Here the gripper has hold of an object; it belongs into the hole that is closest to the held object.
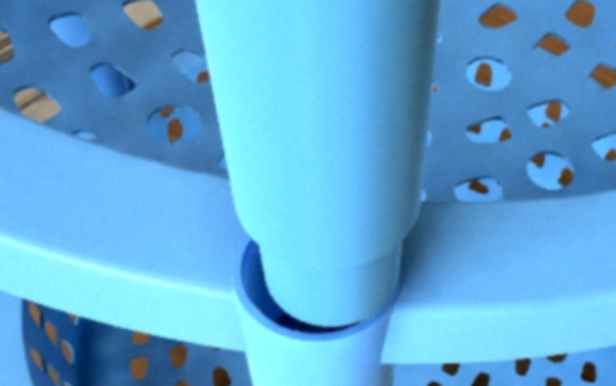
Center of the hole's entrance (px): (319, 267)
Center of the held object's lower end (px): (333, 271)
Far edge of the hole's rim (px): (318, 207)
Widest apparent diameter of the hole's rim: 150 px
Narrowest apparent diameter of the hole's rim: 123 px
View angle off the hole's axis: 31°
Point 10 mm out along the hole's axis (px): (318, 226)
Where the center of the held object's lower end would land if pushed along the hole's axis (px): (333, 276)
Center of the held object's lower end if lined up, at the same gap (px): (319, 262)
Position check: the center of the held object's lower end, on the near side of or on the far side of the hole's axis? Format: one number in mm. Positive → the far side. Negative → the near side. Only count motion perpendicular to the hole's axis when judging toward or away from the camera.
-1
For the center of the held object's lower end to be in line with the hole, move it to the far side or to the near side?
Far side
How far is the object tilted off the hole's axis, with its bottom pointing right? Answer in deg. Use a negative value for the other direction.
+1
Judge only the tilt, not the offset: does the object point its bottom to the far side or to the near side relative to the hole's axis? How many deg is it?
Far side, 1°
